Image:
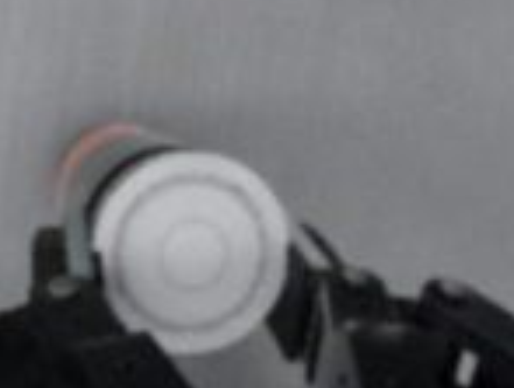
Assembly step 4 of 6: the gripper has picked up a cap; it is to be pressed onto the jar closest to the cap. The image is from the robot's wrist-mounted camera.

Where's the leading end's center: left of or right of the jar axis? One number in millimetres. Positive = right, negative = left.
0.2

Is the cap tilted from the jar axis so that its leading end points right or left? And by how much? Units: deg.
right, 4°
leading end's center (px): (181, 244)
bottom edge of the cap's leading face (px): (177, 336)
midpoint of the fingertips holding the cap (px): (166, 236)
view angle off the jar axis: 19°
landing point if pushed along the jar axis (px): (170, 234)
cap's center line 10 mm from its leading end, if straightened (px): (193, 256)
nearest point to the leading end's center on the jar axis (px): (180, 245)
